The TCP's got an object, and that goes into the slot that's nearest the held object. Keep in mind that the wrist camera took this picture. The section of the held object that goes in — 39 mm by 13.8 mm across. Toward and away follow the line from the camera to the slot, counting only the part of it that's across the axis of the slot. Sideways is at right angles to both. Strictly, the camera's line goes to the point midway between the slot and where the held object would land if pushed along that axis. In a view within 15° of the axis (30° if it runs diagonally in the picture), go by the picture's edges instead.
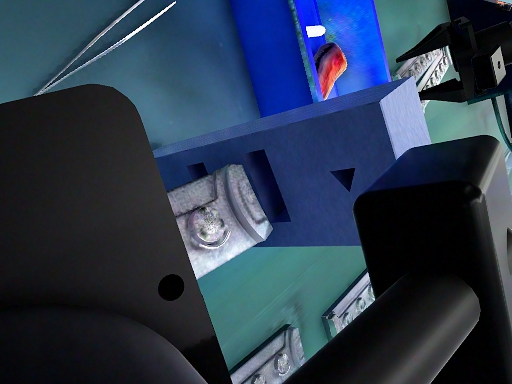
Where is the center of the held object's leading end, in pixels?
[249, 200]

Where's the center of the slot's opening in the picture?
[267, 187]

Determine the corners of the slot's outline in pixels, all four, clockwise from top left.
[242, 153], [264, 149], [291, 221], [269, 222]

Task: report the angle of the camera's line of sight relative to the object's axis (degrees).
52.3

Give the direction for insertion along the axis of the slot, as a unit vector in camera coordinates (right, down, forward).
[0.57, -0.43, 0.70]

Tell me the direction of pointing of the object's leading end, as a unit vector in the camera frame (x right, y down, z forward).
[0.70, -0.34, 0.63]

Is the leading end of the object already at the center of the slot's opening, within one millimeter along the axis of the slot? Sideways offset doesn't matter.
No

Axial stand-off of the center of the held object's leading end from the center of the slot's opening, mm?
15 mm

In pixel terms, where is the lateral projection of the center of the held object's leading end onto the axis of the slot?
[250, 200]

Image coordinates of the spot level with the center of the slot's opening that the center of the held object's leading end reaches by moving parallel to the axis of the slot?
[266, 187]

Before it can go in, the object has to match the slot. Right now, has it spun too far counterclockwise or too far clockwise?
counterclockwise

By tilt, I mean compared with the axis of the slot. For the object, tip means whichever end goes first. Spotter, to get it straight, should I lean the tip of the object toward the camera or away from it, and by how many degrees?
Away from the camera, 4.6°

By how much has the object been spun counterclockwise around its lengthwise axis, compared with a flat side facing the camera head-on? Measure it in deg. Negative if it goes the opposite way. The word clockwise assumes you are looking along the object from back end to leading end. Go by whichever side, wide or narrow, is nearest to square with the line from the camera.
-1.0

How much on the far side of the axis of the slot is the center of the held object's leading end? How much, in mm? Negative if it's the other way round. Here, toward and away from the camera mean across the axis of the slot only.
0

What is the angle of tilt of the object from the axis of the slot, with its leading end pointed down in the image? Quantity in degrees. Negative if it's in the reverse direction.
8.6

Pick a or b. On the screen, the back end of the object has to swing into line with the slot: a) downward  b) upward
a
